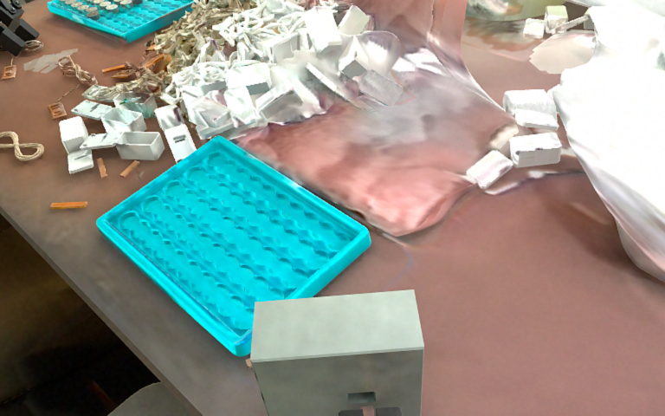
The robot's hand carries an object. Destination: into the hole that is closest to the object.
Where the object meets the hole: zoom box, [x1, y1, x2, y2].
[310, 316, 410, 416]
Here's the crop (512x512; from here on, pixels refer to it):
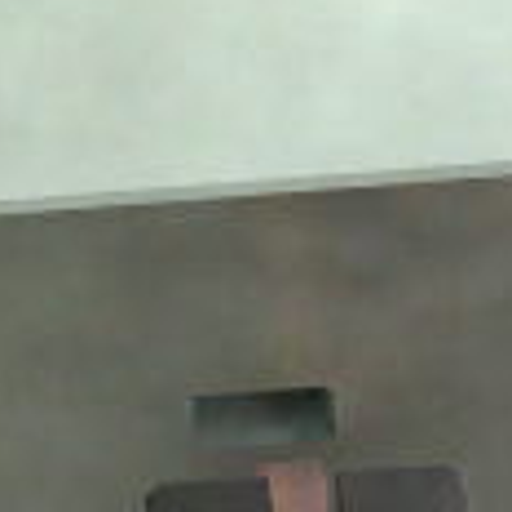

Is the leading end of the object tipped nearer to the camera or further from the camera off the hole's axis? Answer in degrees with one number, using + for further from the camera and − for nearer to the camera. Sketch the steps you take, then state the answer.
If it were straight, the object would be seen about 62° from end-on
It's seen about 58° from end-on
Its rear end leans 62 - 58 = 4° nearer to the camera, so its leading end points further from the camera
=> 4

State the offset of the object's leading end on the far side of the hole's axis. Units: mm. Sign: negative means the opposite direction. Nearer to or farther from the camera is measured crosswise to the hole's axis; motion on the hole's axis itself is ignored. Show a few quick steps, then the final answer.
Leading end at (289, 467), hole at (260, 418)
Gap along the axis ≈ 1.4 mm
Pushed straight in, it lands at (287, 447)
Its miss has a component of 30.8 px further from the camera
Scale that way ≈ 8.1 px/mm
Offset = 30.8 / 8.1 = 3.8 mm
=> 3.8

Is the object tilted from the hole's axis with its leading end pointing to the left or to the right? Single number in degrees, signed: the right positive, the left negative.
0
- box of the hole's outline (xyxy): [184, 385, 335, 450]
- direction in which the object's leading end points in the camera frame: [-0.03, -0.62, 0.78]
